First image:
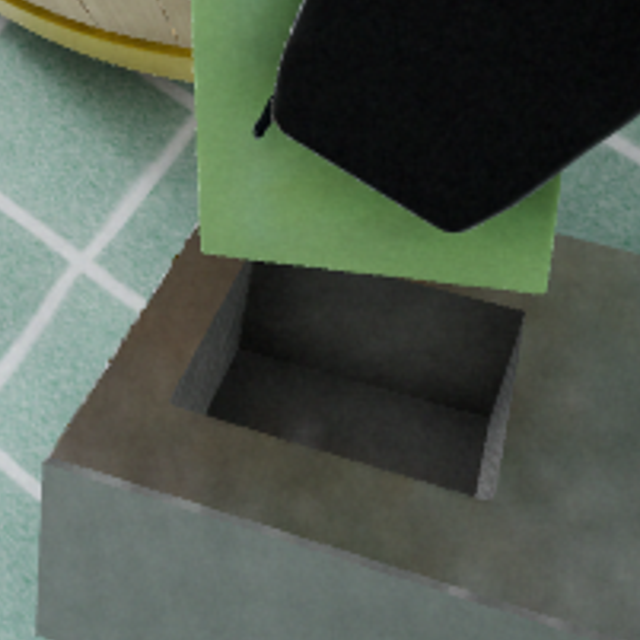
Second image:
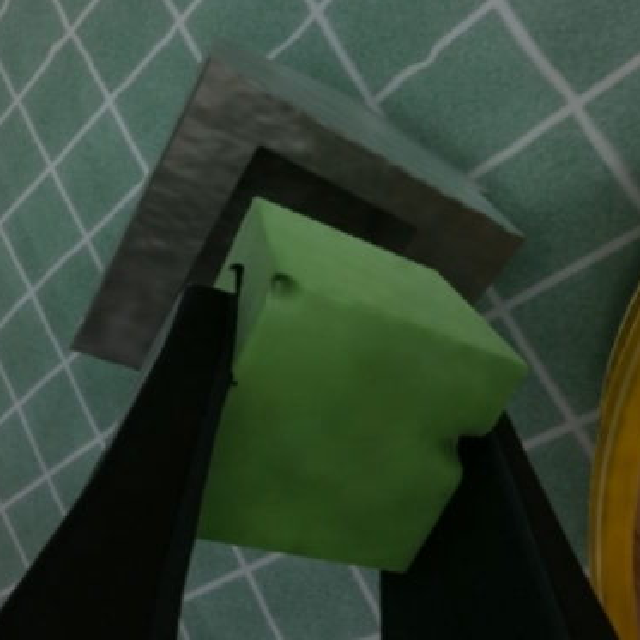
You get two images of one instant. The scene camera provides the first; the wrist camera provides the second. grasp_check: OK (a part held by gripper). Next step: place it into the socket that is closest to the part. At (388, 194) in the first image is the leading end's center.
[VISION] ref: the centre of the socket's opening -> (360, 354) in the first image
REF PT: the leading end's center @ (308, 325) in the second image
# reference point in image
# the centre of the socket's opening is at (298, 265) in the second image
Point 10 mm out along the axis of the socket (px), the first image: (375, 288)
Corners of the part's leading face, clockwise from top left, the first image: (267, 117), (550, 138), (548, 297), (199, 260)
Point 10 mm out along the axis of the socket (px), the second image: (303, 290)
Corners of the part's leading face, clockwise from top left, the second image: (253, 193), (439, 270), (351, 430), (170, 382)
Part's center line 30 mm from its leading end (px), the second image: (353, 441)
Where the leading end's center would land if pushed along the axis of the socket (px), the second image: (294, 258)
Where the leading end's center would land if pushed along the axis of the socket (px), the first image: (350, 358)
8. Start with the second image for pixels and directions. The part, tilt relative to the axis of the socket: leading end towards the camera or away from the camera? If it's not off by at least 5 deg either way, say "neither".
Away
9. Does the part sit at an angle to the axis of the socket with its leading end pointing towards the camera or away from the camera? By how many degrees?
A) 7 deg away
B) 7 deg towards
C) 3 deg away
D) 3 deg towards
A
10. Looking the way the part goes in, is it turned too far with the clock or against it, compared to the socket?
Against it
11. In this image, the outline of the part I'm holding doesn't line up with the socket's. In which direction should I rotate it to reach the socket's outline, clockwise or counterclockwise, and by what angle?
Clockwise, 4°.
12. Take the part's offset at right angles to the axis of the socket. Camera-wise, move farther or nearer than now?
Farther
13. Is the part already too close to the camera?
Yes
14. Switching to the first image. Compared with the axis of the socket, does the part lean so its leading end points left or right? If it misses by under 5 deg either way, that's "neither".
Right
